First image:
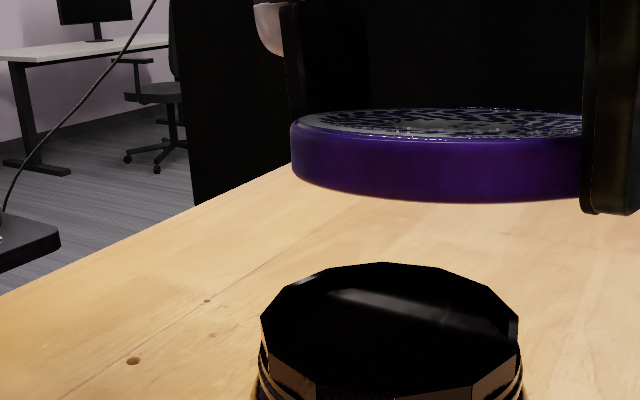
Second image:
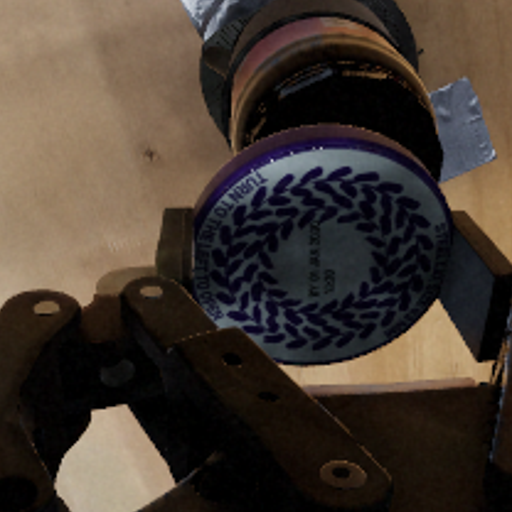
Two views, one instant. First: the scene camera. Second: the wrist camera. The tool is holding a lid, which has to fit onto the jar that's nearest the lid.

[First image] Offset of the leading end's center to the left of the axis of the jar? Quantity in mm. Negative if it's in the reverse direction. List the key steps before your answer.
Leading end at (451, 168), jar at (388, 315)
Gap along the axis ≈ 36.8 mm
Pushed straight on, it lands at (445, 324)
Its miss has a component of 57.3 px to the right
Scale that way ≈ 4.42 px/mm
Offset = 57.3 / 4.42 = 13.0 mm
Answer: -13.0
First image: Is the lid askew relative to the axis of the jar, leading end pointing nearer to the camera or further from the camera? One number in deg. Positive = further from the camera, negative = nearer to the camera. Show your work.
If it were straight, the lid would be seen about 74° from end-on
It's seen about 80° from end-on
Its back end leans 80 - 74 = 6° further from the camera, so its leading end points nearer to the camera
Answer: -6
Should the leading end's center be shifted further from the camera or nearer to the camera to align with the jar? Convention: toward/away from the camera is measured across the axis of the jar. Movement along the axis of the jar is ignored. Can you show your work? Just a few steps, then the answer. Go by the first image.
The first image: leading end at (451, 168), jar at (388, 315)
The second image: leading end at (317, 244), jar at (347, 171)
Let g be the gap along the axis, d the offset away from the first image's camera, and s the offset to the right in the first image
s ≈ 12.9 mm
In the first image it looks 30.2 mm out along the axis: 0.87 g + 0.5 d - 0.03 s = 30.2
In the second image it looks 14.6 mm out along the axis: 0.39 g + 0.9 d + 0.2 s = 14.6
Solving: g = 36.6 mm, d = -2.5 mm
Answer: further
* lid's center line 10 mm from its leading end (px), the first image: (453, 119)
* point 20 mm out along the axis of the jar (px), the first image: (388, 236)
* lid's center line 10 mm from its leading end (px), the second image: (324, 267)
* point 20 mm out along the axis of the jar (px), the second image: (357, 198)
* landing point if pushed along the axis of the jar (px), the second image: (306, 187)
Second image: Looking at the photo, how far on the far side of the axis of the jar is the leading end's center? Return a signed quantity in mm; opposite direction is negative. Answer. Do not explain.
+1.3
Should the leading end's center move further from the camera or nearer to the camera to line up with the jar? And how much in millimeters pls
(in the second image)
nearer, 1.3 mm
